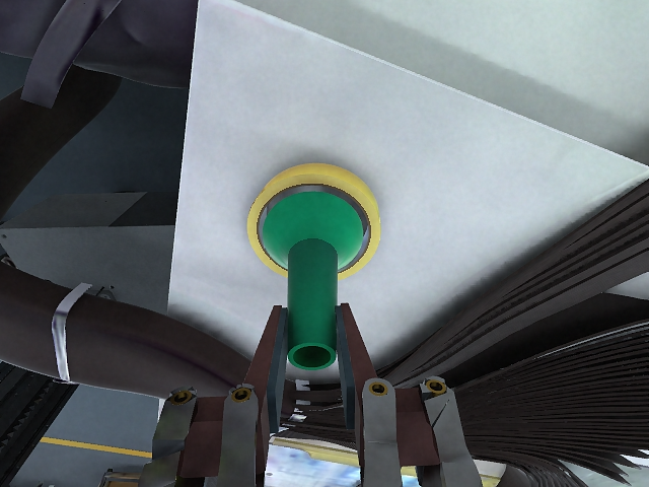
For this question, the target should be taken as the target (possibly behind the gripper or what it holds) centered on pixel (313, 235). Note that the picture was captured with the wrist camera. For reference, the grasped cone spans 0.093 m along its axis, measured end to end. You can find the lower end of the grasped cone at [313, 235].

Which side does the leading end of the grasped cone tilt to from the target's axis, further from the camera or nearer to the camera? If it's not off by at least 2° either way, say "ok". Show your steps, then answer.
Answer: Leading end at [313, 235]
50 mm back along its center line: [312, 287]
If it were straight, that would be at [309, 282]
The difference has a component of 5.3 px further from the camera
At about 1.34 px/mm, that's 5.3 / 1.34 = 4.0 mm
Its tail end leans asin(4.0 / 50) = 5° that way, so its leading end points nearer to the camera
Final answer: nearer
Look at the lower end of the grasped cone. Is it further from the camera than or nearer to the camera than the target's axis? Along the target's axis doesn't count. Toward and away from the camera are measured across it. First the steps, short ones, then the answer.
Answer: Leading end at [313, 235], target at [313, 235]
Gap along the axis ≈ 7.7 mm
Pushed straight in, it lands at [313, 229]
Its miss has a component of 5.3 px nearer to the camera
Scale that way ≈ 1.19 px/mm
Offset = 5.3 / 1.19 = 4.5 mm
Final answer: nearer
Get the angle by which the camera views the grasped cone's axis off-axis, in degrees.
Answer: 37°
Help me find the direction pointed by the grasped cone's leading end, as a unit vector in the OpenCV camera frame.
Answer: [-0.02, -0.62, 0.79]
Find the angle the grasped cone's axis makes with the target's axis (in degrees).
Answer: 5°
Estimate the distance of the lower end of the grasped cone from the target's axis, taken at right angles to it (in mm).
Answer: 4.5 mm
